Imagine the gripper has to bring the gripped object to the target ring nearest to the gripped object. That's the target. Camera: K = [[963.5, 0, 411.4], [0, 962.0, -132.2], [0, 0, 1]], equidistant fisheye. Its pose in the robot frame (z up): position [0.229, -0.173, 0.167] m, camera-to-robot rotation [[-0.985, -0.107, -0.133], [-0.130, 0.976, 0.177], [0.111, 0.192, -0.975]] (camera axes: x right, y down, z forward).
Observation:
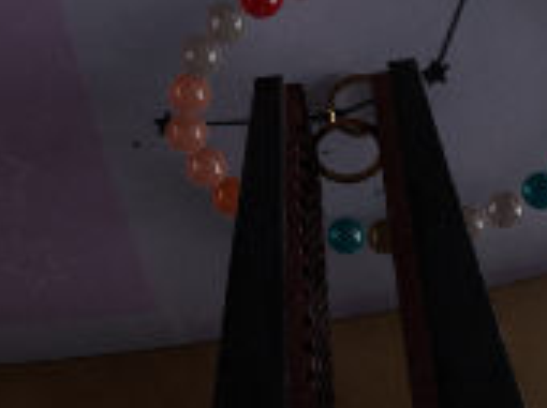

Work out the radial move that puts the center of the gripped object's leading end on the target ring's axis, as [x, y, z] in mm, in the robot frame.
[-3.9, 0.0, 0.0]
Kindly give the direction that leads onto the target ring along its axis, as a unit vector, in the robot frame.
[0.00, 0.00, -1.00]
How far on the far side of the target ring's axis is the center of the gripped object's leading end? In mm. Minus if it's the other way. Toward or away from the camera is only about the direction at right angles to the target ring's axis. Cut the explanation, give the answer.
-0.9
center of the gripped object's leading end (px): [345, 148]
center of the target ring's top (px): [362, 110]
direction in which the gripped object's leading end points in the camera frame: [-0.09, -0.27, 0.96]
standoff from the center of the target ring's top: 16.0 mm
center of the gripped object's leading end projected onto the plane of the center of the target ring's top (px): [341, 108]
